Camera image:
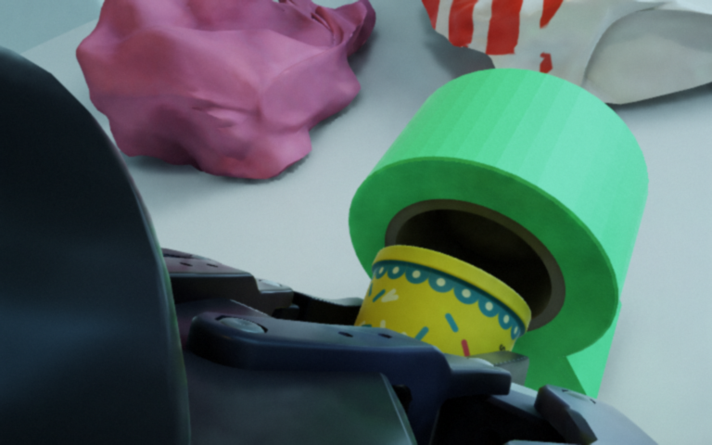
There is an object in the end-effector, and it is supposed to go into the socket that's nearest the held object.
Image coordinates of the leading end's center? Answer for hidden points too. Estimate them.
(451, 286)
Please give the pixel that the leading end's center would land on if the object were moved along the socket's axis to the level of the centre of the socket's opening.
(462, 266)
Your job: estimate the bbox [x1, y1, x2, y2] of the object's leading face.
[378, 244, 531, 324]
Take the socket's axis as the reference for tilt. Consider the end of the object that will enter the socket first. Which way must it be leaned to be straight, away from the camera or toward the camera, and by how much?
Away from the camera, 17.9°
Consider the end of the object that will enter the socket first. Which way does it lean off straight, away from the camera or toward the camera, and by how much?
Toward the camera, 17.9°
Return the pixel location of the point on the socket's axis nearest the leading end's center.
(457, 292)
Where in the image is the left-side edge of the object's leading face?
(377, 253)
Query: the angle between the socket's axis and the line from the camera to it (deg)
51.7 degrees
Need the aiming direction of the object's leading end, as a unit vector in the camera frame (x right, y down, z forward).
[0.43, -0.84, 0.34]
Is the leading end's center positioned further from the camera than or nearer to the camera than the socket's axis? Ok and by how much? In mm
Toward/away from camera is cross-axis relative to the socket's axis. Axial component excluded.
Nearer, 0.8 mm
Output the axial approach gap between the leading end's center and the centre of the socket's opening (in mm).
8.6 mm
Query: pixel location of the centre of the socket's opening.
(468, 271)
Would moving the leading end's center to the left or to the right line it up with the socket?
Right
